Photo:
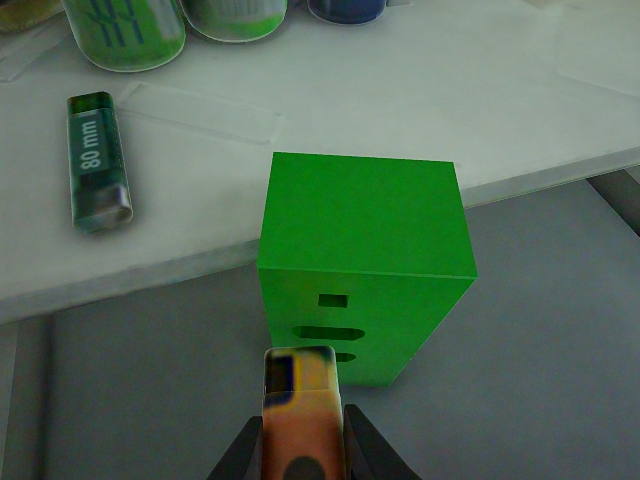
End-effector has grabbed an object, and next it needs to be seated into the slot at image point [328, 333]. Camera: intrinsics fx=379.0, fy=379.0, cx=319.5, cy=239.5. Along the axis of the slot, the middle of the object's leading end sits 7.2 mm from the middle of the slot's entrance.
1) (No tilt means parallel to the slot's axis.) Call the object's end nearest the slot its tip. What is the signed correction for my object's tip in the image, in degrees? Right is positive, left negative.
5.8°
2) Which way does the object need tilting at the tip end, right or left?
Right
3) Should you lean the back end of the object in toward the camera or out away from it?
away
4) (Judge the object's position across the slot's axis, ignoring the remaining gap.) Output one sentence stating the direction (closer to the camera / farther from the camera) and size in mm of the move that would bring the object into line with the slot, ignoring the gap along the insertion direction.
Move it 2 mm farther from the camera.
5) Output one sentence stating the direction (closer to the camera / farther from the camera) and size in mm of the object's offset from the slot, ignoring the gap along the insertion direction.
The object is 2 mm closer to the camera.
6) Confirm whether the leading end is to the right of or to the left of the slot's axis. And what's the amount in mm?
left, 9 mm
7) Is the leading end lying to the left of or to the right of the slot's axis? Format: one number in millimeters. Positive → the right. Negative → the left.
-9
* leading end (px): (299, 352)
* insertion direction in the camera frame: [0.04, -0.83, 0.55]
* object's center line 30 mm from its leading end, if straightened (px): (292, 459)
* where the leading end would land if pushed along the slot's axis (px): (301, 330)
